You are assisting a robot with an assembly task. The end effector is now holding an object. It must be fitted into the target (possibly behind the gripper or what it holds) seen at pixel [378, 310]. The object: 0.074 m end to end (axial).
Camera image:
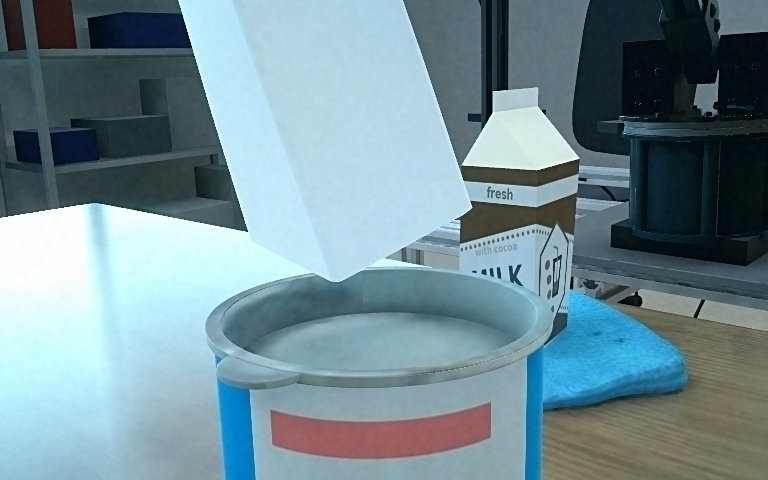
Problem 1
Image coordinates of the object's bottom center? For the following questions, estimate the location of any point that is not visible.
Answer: [355, 227]

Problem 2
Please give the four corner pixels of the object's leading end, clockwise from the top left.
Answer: [248, 241], [371, 178], [475, 210], [335, 291]

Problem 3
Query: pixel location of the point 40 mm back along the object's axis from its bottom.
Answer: [292, 32]

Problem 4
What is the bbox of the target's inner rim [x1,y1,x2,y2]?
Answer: [221, 269, 536, 370]

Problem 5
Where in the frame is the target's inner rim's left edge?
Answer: [222, 316]

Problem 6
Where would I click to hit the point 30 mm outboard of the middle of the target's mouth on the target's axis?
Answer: [373, 157]

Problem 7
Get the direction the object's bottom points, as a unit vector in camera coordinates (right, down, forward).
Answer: [0.27, 0.87, 0.43]

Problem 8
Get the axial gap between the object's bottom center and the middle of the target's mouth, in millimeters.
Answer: 15.2 mm

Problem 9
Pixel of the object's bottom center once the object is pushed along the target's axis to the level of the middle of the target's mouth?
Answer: [358, 298]

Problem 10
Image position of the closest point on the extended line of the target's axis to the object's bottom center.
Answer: [376, 234]

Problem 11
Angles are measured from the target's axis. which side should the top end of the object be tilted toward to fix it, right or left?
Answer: right

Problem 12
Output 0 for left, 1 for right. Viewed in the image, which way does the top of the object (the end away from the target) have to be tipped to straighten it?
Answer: 1

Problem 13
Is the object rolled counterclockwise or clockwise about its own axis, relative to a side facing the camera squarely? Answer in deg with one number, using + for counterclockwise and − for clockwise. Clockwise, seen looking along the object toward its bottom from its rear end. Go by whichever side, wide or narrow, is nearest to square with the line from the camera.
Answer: 25

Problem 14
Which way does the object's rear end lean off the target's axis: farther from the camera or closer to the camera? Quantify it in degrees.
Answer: Closer, 13°

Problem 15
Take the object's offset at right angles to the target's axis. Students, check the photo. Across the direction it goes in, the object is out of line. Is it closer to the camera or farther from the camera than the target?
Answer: Farther

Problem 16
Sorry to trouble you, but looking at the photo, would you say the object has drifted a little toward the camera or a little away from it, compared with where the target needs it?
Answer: away

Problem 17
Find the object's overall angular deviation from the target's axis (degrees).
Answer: 19°
